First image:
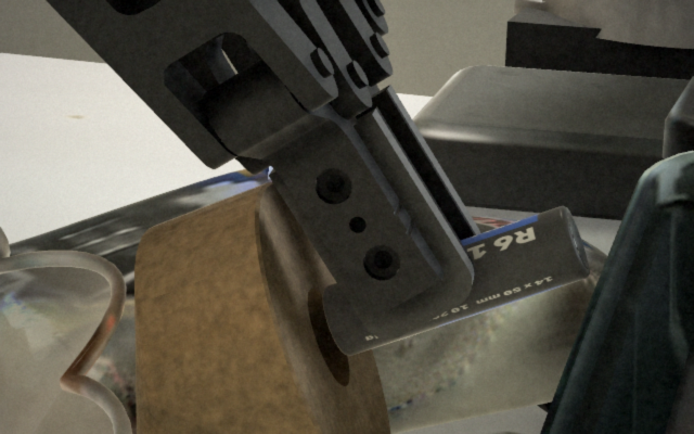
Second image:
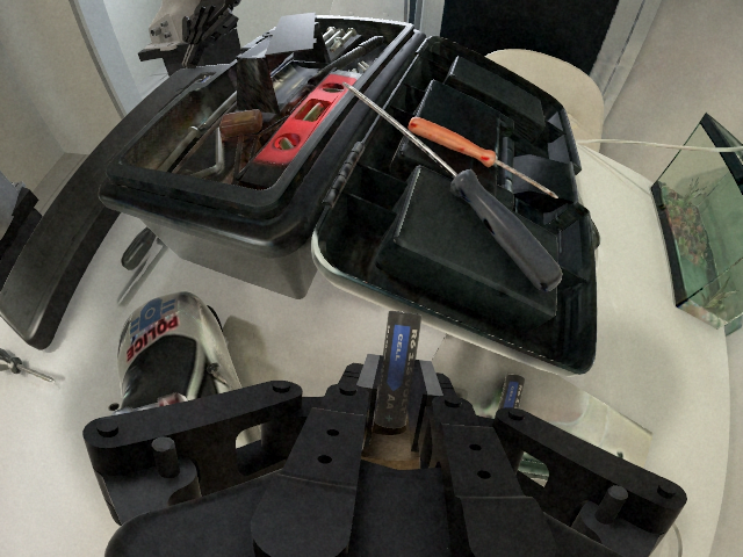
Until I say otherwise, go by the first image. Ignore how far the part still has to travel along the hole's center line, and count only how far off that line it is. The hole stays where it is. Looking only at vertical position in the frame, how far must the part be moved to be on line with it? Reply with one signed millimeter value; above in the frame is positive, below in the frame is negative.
-2.3 mm
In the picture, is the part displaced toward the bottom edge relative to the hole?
No
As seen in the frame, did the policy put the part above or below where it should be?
Above
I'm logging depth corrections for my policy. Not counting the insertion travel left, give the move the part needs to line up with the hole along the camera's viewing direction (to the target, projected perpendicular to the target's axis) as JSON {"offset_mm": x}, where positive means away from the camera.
{"offset_mm": 2.8}
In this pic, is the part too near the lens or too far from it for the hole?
Too near
